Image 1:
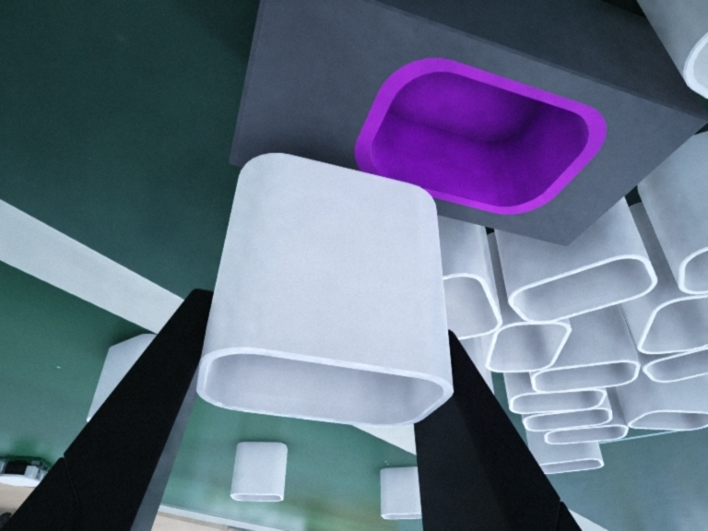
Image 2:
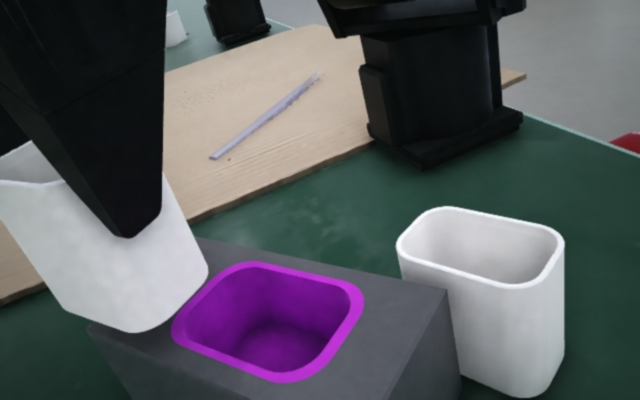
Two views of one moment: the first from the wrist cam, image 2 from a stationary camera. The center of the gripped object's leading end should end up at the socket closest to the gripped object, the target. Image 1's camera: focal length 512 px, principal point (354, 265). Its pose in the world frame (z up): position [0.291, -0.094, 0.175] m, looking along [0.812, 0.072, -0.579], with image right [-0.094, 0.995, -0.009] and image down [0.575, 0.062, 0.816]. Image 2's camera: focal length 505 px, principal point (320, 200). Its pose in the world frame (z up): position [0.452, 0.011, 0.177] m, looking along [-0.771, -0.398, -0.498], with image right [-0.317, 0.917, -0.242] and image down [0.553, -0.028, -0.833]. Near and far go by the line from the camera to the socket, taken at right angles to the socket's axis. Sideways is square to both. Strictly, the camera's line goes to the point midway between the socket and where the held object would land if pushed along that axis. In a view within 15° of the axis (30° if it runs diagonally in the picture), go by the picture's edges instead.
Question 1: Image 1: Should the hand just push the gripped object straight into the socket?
No. Move the gripped object 32.6 mm right. Then push it straight in.
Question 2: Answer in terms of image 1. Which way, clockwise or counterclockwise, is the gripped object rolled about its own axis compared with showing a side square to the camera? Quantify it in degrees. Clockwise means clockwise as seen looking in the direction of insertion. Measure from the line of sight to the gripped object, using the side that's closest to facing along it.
13.1 deg clockwise
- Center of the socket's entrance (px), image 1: (477, 148)
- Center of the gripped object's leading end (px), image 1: (334, 210)
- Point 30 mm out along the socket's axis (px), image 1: (497, 254)
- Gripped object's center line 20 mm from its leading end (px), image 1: (329, 287)
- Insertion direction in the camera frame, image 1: [0.01, -0.82, 0.58]
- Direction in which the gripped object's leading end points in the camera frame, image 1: [0.02, -0.82, 0.58]
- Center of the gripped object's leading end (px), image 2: (135, 287)
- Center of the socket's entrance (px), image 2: (264, 312)
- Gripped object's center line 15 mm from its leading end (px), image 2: (109, 243)
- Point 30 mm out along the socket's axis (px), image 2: (227, 224)
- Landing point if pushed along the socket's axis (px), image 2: (157, 325)
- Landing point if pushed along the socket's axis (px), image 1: (336, 163)
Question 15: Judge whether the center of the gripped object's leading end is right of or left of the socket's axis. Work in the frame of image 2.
Left
